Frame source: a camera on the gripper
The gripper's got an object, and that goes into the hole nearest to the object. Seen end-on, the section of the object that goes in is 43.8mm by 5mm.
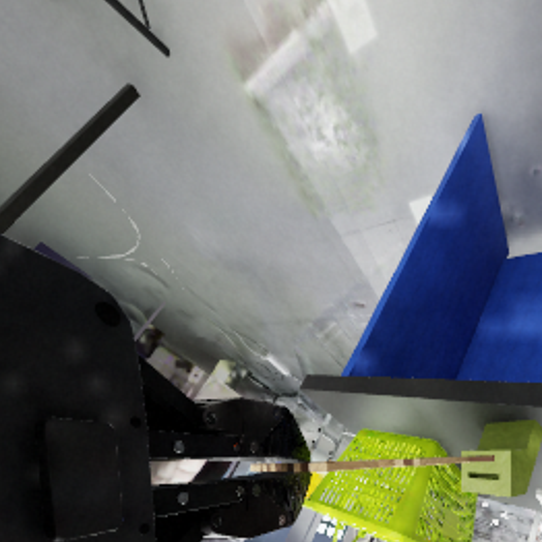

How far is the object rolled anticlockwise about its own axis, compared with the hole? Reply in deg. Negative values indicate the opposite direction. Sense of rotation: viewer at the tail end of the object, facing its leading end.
2
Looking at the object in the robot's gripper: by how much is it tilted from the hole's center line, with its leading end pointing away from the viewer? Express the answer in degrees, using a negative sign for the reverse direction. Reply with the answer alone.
2
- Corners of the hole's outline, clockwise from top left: (468, 472), (499, 474), (499, 480), (468, 477)
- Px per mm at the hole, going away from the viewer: 0.7
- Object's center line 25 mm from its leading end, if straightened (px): (450, 459)
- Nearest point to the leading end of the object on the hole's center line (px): (461, 478)
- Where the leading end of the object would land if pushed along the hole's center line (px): (488, 457)
